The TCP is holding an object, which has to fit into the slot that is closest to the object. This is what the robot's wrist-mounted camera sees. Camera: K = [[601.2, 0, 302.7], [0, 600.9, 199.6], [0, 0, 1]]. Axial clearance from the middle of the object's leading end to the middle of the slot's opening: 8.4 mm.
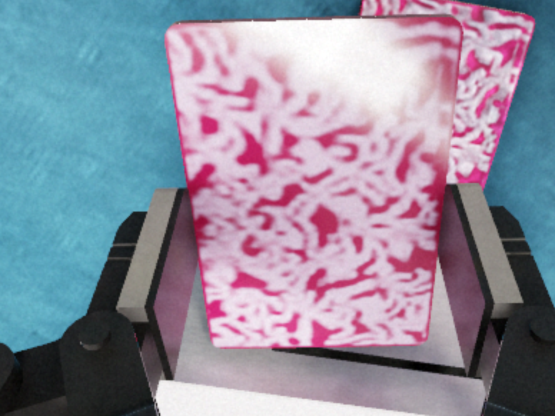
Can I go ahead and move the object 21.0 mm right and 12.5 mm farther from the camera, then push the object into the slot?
Not yet. Tilt the object's rear end 9 deg right and 11 deg farther from the camera, pivoting on its leading end. Then make that move, and push it straight in.
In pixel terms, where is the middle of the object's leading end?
x=319, y=344
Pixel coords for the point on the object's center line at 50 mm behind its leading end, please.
x=316, y=187
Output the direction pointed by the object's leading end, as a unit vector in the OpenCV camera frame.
[0.03, 0.84, 0.54]
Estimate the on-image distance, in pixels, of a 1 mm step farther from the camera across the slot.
2.1
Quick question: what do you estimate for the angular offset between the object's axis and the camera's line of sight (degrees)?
44 deg
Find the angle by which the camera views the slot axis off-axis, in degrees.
54 deg
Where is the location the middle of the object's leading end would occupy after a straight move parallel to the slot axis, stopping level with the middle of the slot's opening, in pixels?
x=313, y=368
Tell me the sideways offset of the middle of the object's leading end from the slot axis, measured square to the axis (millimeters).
24.4 mm
